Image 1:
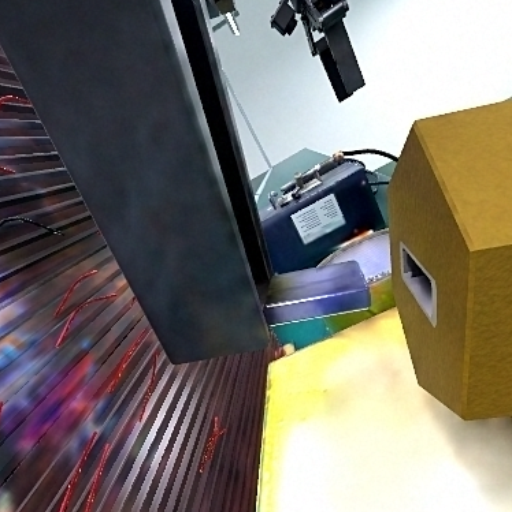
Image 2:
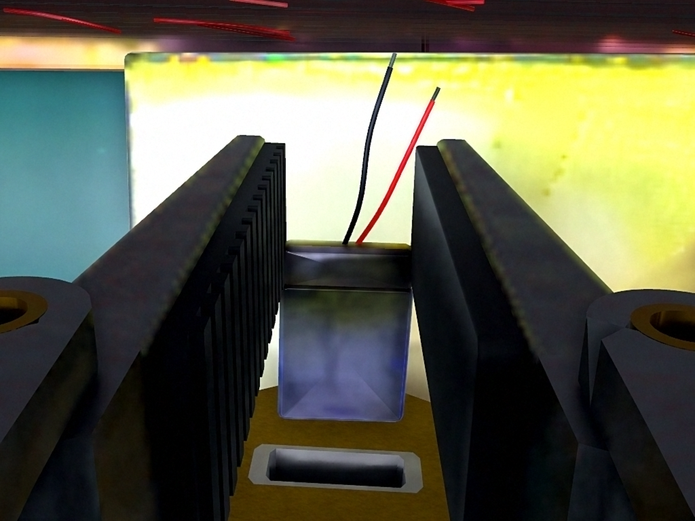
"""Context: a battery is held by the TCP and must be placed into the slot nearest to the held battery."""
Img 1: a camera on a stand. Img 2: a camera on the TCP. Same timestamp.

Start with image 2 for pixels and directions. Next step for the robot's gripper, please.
Turn the battery 2 degrees clockwise, as seen from its back end. Shift the battery 0.0015 m to the far side. Then push it straight in.
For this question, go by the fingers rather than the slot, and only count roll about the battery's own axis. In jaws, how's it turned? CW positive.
-2°
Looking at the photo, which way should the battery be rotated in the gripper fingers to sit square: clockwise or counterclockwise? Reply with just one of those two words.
clockwise
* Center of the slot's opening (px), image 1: (415, 279)
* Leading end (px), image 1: (364, 281)
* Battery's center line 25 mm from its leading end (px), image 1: (262, 300)
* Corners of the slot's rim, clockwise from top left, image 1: (402, 246), (432, 282), (431, 319), (403, 277)
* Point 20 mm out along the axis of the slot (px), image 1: (330, 293)
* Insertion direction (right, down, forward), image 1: [0.98, -0.15, -0.12]
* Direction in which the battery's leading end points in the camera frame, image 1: [0.98, -0.18, -0.13]
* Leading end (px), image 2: (340, 413)
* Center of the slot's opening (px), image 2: (336, 467)
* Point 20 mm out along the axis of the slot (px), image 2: (342, 364)
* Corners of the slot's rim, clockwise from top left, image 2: (270, 448), (403, 455), (406, 488), (264, 480)
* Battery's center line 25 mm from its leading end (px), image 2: (347, 269)
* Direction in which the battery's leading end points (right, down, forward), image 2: [-0.05, 0.93, 0.35]
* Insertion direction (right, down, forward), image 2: [-0.05, 0.92, 0.38]
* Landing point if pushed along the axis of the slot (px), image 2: (336, 473)
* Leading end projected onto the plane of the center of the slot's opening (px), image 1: (415, 273)
